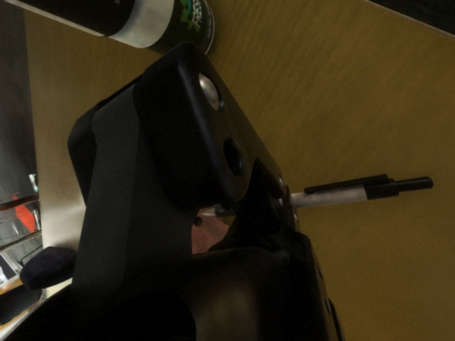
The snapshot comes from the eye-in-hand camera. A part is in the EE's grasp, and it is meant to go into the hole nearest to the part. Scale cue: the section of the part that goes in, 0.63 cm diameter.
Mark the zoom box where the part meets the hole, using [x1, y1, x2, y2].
[140, 150, 240, 250]
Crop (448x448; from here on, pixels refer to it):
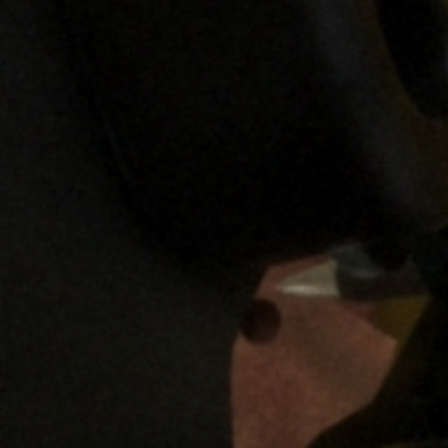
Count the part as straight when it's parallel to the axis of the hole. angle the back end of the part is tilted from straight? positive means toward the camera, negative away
-18°
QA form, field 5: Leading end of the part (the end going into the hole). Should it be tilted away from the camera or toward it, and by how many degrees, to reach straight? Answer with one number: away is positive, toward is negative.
18°
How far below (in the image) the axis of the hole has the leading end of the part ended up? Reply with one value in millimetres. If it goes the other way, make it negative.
-6.0
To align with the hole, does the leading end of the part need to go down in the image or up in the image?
down
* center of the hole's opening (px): (260, 321)
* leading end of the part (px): (277, 287)
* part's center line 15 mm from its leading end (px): (334, 279)
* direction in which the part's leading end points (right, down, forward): [-0.80, 0.24, 0.55]
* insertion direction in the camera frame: [-0.57, 0.28, 0.77]
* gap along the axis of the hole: 8.8 mm
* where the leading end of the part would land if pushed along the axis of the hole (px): (258, 291)
